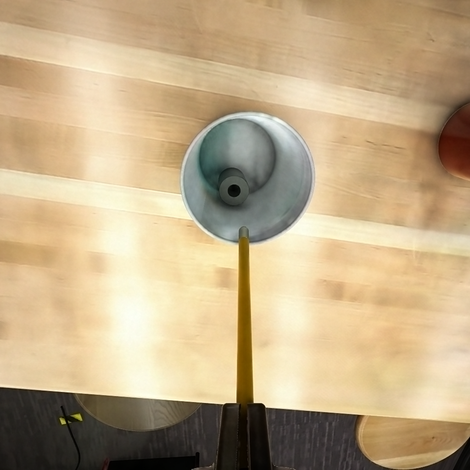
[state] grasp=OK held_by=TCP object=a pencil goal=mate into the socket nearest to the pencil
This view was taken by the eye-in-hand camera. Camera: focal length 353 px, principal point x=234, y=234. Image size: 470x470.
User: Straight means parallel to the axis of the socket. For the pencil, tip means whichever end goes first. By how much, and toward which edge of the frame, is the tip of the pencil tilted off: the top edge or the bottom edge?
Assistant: 12° toward the top edge

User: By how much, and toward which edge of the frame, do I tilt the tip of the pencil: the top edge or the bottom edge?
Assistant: 12° toward the bottom edge

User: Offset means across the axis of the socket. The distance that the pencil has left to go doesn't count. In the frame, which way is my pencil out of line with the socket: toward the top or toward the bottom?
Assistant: bottom

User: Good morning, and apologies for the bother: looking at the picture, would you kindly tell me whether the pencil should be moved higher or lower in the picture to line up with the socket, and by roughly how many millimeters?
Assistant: Higher, by 8.6 mm

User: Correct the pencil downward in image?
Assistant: No

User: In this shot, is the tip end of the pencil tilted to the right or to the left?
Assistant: It's tilted to the right.

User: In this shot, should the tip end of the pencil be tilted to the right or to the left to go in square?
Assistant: It should be tilted to the left.

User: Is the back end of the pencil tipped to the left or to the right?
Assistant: left

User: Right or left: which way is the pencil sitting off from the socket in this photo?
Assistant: right
